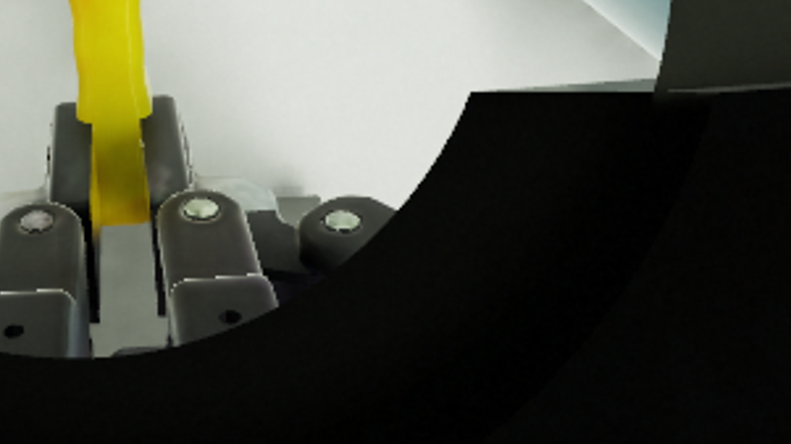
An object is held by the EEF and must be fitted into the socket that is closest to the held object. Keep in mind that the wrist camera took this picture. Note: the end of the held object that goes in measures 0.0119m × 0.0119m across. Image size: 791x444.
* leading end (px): (123,213)
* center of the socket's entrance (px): (150,374)
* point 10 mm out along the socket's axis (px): (146,332)
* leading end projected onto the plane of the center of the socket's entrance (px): (136,362)
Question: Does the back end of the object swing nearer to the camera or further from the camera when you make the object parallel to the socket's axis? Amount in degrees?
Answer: 0 degrees
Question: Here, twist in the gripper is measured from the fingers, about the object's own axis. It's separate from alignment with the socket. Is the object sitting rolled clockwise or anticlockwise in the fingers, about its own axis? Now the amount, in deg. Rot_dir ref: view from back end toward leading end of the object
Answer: clockwise, 3 degrees
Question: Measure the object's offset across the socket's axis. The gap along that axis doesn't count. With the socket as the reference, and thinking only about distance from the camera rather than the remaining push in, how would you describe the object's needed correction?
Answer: Closer to the camera
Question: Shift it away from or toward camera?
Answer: Toward
